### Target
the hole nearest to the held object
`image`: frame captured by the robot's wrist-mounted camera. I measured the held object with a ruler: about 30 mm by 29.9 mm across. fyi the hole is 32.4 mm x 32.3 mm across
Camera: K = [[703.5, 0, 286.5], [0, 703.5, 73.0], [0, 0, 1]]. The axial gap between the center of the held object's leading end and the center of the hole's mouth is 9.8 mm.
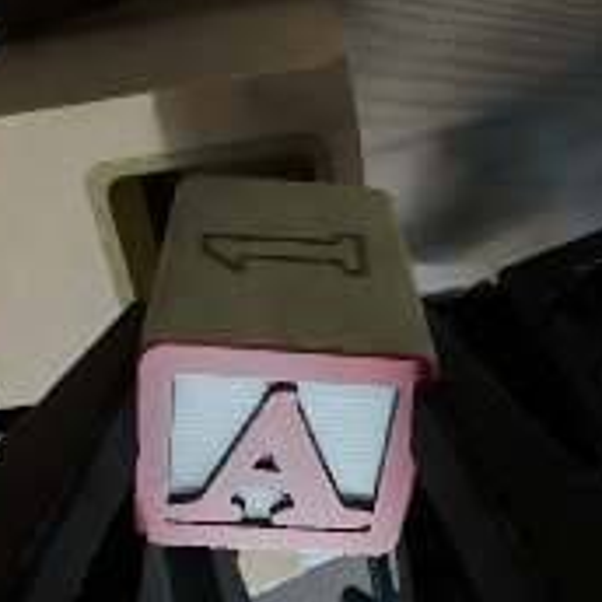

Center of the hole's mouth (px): x=226, y=254
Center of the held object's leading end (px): x=277, y=268
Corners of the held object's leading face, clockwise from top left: x=177, y=170, x=397, y=187, x=365, y=354, x=169, y=341
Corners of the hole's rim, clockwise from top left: x=101, y=179, x=310, y=147, x=341, y=323, x=150, y=350
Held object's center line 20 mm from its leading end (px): x=278, y=380
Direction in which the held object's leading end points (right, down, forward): [-0.01, -0.40, 0.92]
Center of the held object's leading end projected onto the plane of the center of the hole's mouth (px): x=278, y=231
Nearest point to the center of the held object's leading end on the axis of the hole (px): x=220, y=293
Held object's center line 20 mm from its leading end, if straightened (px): x=275, y=370

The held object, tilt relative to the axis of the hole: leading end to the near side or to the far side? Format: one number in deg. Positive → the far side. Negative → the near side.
-4

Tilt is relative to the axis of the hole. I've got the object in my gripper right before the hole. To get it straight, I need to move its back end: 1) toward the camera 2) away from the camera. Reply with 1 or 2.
1

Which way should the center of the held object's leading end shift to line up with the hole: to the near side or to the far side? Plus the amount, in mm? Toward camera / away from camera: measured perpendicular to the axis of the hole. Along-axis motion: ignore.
4.9 mm to the far side

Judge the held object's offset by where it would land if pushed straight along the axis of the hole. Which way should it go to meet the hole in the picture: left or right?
Left

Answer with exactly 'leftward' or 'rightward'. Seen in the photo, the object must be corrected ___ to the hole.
leftward

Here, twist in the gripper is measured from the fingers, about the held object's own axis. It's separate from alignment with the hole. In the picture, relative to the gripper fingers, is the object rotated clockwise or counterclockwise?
It's rotated clockwise.

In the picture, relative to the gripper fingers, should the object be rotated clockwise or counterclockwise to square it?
It should be rotated counterclockwise.

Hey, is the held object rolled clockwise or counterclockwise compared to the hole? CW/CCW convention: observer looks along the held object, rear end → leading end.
Clockwise

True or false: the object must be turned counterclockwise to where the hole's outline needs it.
True
